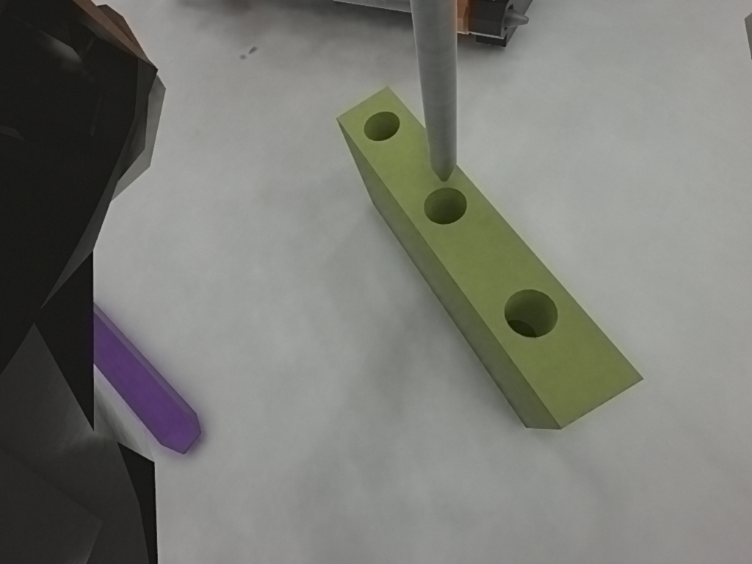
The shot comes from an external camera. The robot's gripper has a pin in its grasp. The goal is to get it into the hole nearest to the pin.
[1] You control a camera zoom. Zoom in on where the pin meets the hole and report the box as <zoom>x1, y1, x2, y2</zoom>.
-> <zoom>330, 100, 540, 310</zoom>
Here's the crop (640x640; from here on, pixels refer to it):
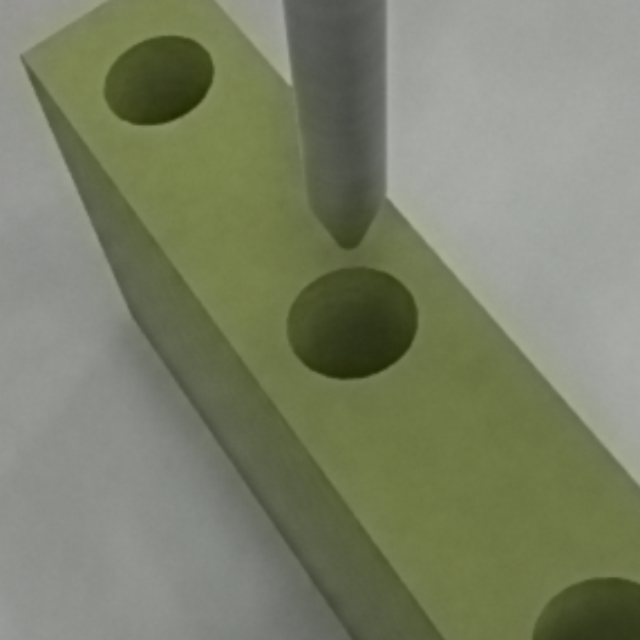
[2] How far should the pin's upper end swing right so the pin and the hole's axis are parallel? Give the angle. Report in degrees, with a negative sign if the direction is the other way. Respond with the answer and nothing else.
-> -1
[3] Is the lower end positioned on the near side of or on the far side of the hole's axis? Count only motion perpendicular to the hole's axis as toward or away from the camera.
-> Far side
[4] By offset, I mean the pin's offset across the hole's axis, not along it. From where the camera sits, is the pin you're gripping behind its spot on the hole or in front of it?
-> Behind
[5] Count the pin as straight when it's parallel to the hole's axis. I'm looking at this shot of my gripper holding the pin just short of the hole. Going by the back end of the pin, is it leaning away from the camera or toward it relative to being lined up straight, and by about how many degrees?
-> Toward the camera, 5°
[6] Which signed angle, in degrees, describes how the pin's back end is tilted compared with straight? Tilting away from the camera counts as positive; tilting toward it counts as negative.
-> -5°
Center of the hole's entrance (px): x=351, y=322
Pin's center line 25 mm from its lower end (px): x=335, y=17
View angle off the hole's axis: 32°
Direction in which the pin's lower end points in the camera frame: [0.21, 0.26, 0.94]
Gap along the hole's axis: 2 mm
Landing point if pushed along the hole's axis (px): x=350, y=251
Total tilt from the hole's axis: 5°
